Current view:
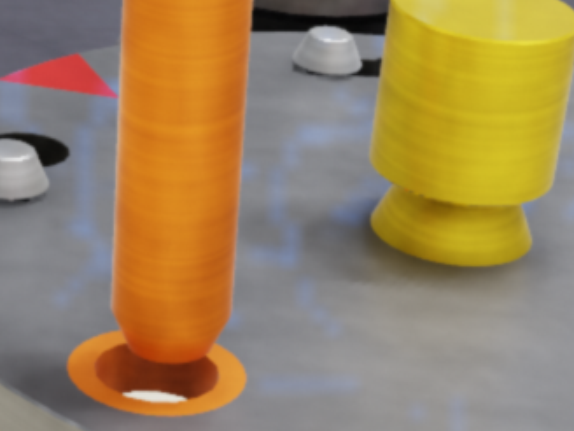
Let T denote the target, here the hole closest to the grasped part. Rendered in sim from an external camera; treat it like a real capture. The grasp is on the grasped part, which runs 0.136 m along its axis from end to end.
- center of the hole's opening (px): [157, 371]
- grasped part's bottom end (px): [169, 343]
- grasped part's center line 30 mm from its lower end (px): [184, 61]
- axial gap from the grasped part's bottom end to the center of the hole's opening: 3.2 mm
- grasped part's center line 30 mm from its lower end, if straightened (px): [196, 62]
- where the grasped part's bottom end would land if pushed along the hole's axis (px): [167, 371]
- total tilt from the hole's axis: 2 degrees
